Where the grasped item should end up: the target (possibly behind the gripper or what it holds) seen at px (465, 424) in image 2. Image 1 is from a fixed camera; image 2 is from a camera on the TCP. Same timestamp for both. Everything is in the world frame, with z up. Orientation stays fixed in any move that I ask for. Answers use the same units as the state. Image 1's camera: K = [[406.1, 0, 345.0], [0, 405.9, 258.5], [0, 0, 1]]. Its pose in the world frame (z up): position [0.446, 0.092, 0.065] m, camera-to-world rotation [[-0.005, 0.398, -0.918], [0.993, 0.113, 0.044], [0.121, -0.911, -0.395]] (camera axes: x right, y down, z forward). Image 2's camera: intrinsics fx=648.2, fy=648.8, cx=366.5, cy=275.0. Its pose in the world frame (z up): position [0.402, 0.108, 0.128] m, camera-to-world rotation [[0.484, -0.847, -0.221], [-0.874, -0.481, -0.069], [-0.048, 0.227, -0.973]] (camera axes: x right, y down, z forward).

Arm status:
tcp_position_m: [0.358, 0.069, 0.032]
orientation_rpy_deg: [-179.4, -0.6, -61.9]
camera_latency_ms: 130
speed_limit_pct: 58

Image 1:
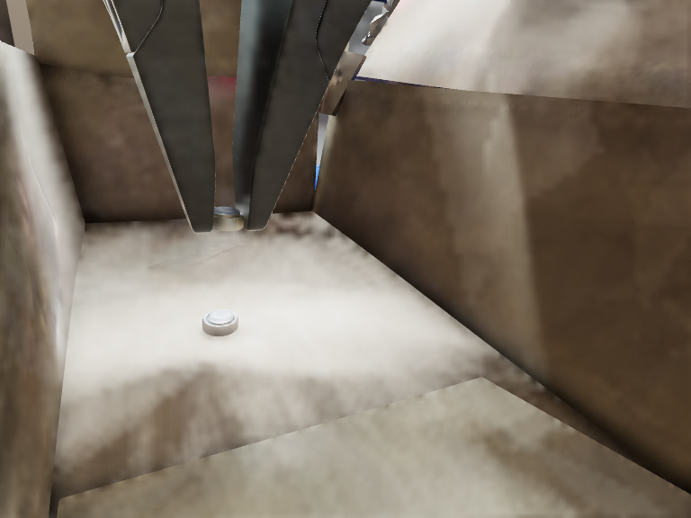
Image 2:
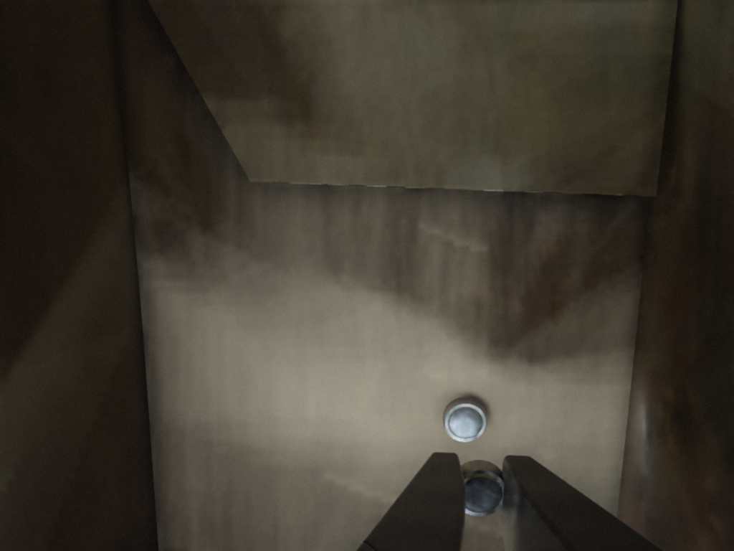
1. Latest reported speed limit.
58%

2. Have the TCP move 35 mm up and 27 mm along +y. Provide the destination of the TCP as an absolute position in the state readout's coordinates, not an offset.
[0.358, 0.096, 0.067]
